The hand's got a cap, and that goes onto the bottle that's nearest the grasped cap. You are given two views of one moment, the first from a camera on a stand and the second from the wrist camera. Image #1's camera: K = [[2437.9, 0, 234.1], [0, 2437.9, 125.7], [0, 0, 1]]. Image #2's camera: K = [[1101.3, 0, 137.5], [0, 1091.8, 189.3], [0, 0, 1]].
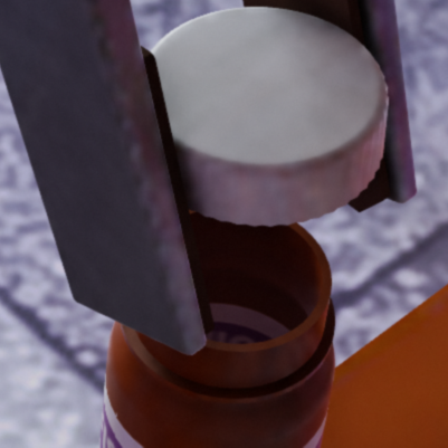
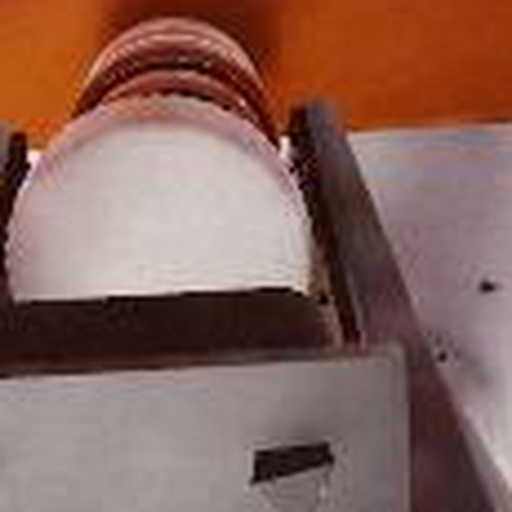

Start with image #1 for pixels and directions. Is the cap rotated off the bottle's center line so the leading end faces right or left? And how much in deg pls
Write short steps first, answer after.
Leading end at (259, 138)
10 mm back along its center line: (262, 88)
If it were straight, that would be at (266, 90)
The difference has a component of 4.4 px left
At about 6.89 px/mm, that's 4.4 / 6.89 = 0.6 mm
Its back end leans asin(0.6 / 10) = 3° that way, so its leading end points right
Answer: Right, 3 degrees

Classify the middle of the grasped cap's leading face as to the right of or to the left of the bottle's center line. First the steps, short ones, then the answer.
Leading end at (259, 138), bottle at (233, 274)
Gap along the axis ≈ 29.5 mm
Pushed straight on, it lands at (240, 268)
Its miss has a component of 6.6 px right
Scale that way ≈ 6.4 px/mm
Offset = 6.6 / 6.4 = 1.0 mm
Answer: Right

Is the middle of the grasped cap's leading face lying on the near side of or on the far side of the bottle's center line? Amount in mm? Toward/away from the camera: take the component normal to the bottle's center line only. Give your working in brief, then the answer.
Image #1: leading end at (259, 138), bottle at (233, 274)
Image #2: leading end at (159, 233), bottle at (172, 178)
Let g be the gap along the axis, d the offset away from image #1's camera, and s the offset to the right in image #1
s ≈ 1.0 mm
In image #1 it looks 20.3 mm out along the axis: 0.66 g + 0.75 d = 20.3
In image #2 it looks -1.6 mm across the axis (right is positive): -0.73 d - 0.68 s = -1.6
Solving: g = 29.3 mm, d = 1.3 mm
Answer: Far side, 1.3 mm

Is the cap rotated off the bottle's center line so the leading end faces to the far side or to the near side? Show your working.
If it were straight, the cap would be seen about 44° from end-on
It's seen about 47° from end-on
Its back end leans 47 - 44 = 3° to the far side, so its leading end points to the near side
Answer: Near side

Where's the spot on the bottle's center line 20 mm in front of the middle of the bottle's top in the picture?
(245, 187)

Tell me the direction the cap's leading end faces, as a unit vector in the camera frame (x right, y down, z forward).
[-0.03, 0.74, 0.68]

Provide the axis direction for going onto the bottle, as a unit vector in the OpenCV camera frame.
[-0.09, 0.70, 0.71]

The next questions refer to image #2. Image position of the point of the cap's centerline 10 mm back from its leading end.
(159, 264)

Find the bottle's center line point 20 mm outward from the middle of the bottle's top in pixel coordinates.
(172, 213)

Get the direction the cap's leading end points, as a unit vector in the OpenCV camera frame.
[0.02, -0.32, 0.95]

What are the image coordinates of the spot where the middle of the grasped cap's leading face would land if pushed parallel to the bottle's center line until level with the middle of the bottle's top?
(161, 179)
